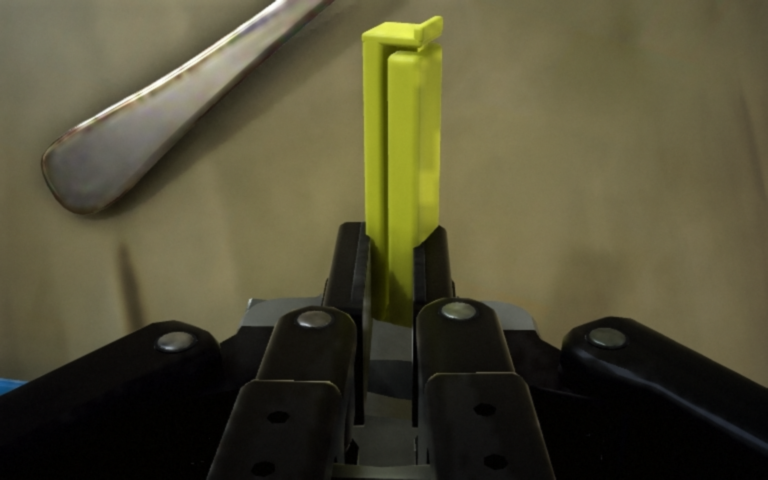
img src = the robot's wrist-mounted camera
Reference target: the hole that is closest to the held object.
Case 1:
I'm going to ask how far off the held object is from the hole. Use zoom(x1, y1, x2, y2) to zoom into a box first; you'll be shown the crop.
zoom(250, 80, 650, 480)
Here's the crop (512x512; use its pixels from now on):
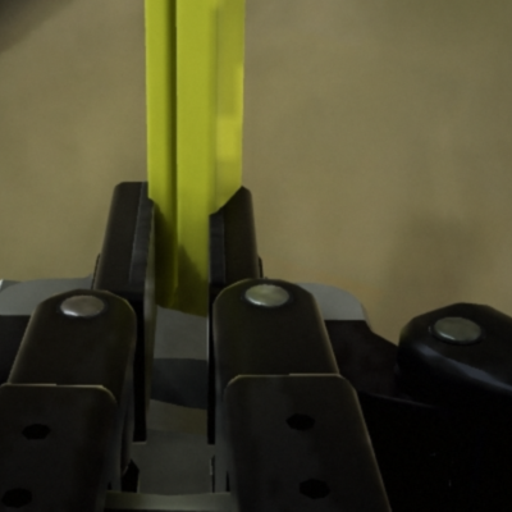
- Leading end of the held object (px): (193, 301)
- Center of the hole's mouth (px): (183, 381)
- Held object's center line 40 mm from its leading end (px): (194, 42)
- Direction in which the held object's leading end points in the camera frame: [0.01, 0.91, 0.42]
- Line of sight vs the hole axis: 56°
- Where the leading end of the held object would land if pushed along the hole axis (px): (182, 378)
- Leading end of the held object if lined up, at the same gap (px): (195, 304)
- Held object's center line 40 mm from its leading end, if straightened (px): (232, 45)

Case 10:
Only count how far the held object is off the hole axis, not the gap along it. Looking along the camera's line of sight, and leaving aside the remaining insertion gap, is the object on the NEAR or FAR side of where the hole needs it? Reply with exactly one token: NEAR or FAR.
FAR

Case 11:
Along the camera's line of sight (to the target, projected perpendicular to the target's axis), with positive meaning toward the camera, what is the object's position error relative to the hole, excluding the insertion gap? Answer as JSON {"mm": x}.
{"mm": -0.8}

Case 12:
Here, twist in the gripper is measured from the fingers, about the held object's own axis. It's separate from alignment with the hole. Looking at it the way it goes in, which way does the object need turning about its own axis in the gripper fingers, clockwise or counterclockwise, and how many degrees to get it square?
20° counterclockwise

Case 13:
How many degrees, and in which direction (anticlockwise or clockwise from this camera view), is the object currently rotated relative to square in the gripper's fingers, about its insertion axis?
20°, clockwise

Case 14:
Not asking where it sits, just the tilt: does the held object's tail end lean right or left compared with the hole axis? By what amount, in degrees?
Left, 7°

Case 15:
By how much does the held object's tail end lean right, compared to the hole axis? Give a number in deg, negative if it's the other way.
-7

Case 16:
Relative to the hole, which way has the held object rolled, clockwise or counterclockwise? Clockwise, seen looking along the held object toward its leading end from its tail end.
Clockwise

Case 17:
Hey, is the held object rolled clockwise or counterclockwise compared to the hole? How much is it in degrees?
Clockwise, 21°
